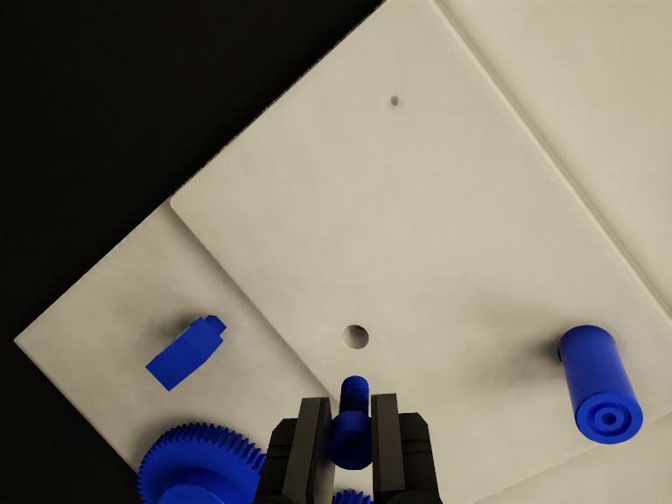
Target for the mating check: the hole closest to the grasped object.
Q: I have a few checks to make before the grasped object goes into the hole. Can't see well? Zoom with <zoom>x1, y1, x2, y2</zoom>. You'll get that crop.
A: <zoom>260, 260, 460, 460</zoom>
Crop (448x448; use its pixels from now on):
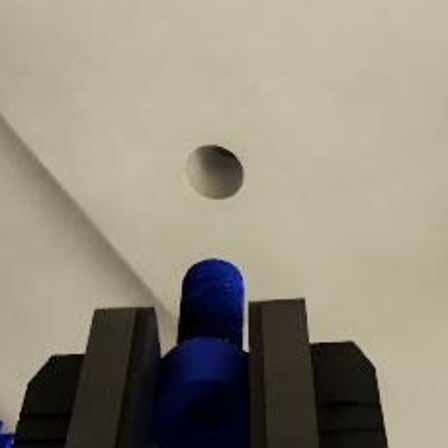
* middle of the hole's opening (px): [213, 172]
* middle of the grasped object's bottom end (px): [213, 284]
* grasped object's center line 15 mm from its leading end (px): [209, 353]
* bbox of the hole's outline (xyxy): [184, 146, 242, 199]
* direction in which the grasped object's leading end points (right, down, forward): [0.06, -0.35, 0.93]
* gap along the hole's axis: 26.9 mm
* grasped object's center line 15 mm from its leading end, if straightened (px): [188, 351]
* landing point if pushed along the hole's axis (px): [249, 188]
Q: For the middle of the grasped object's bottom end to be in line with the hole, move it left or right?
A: left
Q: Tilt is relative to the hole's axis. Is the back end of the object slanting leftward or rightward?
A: It slants rightward.
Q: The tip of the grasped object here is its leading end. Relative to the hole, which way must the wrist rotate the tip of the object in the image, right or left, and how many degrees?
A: Right, 10 degrees
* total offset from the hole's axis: 5.9 mm
